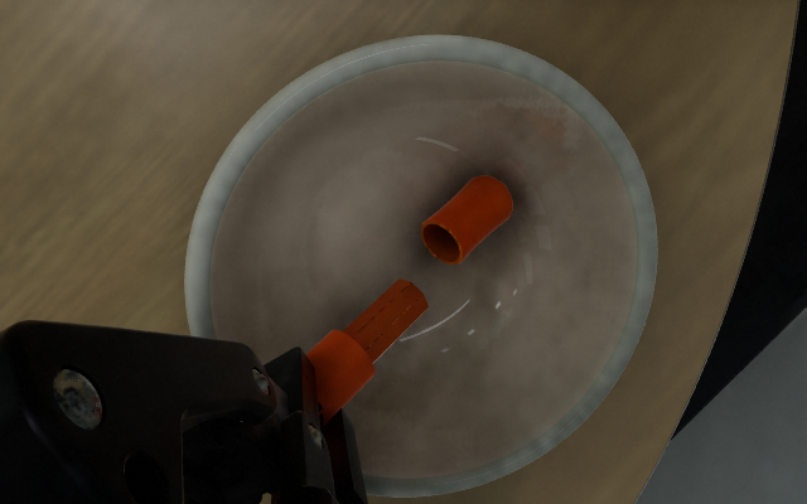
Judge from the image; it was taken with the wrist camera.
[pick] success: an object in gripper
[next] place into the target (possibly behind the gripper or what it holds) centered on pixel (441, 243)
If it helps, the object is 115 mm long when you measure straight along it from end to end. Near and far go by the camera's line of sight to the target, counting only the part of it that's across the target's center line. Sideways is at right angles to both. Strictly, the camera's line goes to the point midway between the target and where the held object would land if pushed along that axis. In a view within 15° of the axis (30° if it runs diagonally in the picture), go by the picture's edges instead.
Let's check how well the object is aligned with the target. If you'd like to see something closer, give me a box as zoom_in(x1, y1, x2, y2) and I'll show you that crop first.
zoom_in(300, 180, 510, 390)
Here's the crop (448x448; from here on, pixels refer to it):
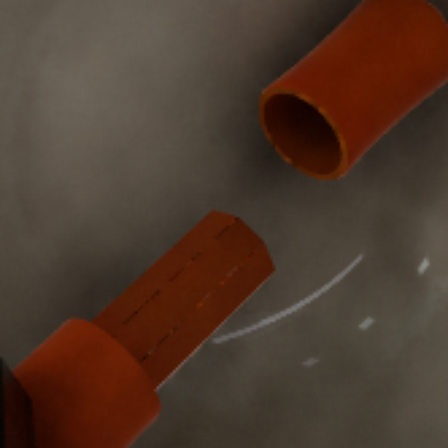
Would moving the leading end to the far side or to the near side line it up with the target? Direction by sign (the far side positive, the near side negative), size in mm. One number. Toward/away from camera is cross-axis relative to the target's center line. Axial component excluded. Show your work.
Leading end at (239, 246), target at (301, 134)
Gap along the axis ≈ 18.1 mm
Pushed straight in, it lands at (314, 174)
Its miss has a component of 18.3 px to the far side
Scale that way ≈ 3.59 px/mm
Offset = 18.3 / 3.59 = 5.1 mm
Final answer: -5.1
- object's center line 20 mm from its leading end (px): (146, 334)
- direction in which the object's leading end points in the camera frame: [0.64, -0.57, 0.51]
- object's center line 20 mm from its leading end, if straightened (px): (145, 334)
